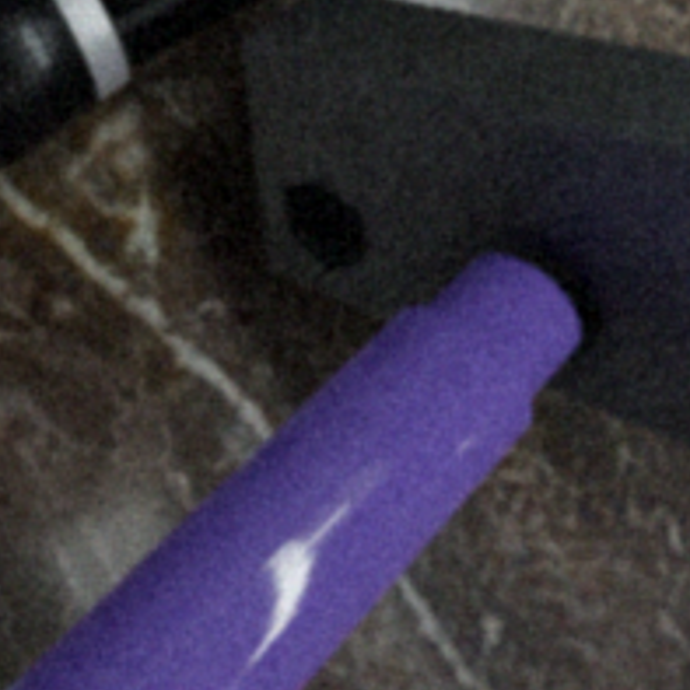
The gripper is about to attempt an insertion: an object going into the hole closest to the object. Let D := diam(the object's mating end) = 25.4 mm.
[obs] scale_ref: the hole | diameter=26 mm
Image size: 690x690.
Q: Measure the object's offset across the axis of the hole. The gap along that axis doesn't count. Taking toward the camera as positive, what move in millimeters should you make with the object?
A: -4.4 mm

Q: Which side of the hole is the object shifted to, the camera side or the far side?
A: The camera side, 4.4 mm.

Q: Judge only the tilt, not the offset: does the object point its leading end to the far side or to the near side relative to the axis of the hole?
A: near side

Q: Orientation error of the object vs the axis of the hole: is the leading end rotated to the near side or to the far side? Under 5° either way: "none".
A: near side

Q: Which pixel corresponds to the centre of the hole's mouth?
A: (538, 305)

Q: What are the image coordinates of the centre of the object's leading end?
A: (525, 301)

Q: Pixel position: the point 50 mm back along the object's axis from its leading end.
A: (361, 474)

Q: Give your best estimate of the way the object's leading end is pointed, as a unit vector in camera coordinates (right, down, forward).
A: [0.72, -0.59, 0.37]

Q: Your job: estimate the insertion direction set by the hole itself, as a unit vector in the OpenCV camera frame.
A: [0.70, -0.48, 0.53]

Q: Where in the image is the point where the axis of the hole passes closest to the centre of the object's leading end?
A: (523, 321)

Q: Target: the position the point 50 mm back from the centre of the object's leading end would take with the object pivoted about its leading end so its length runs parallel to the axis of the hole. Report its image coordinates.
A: (375, 451)

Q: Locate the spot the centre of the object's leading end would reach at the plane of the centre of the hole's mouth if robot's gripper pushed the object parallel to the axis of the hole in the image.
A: (540, 286)
